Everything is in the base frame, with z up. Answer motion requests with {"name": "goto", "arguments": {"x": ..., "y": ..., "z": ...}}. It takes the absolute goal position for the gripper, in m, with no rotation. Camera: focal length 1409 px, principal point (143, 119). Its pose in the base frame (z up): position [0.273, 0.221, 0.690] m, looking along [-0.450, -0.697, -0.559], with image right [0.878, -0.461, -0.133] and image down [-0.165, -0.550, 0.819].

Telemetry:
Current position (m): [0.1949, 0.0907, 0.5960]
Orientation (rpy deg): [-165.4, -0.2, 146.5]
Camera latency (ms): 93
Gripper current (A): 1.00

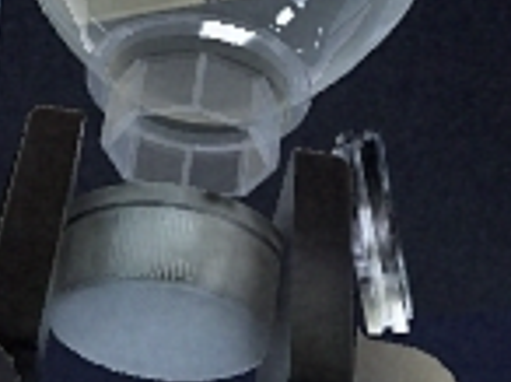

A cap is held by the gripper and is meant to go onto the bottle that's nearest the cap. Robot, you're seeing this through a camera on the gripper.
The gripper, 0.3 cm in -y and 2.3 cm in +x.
{"name": "goto", "arguments": {"x": 0.2179, "y": 0.0877, "z": 0.5960}}
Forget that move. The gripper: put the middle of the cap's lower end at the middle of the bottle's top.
{"name": "goto", "arguments": {"x": 0.1928, "y": 0.0860, "z": 0.5796}}
